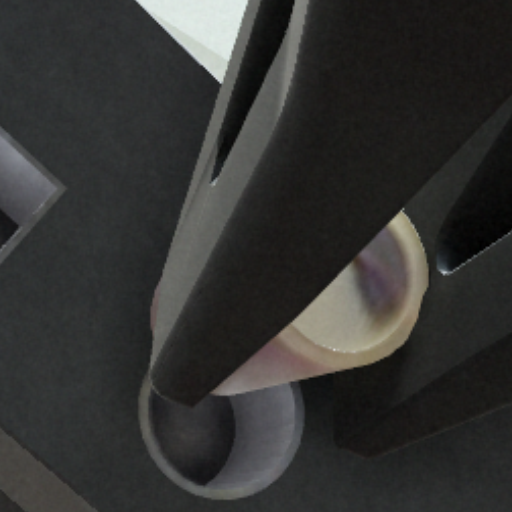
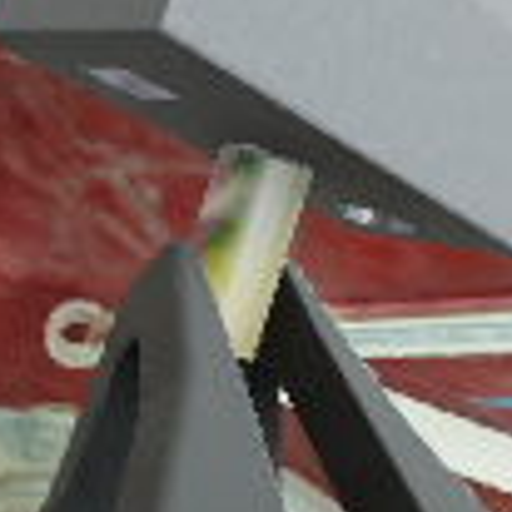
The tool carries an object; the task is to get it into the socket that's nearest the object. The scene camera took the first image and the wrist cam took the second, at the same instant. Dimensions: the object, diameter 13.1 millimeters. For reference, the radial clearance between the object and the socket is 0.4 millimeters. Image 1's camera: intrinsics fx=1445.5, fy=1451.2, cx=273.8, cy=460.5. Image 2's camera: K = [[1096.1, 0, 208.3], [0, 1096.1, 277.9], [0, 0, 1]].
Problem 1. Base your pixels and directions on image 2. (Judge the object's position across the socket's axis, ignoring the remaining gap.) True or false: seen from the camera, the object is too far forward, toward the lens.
True

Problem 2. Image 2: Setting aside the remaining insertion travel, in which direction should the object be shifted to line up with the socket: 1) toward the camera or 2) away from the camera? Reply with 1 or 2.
2
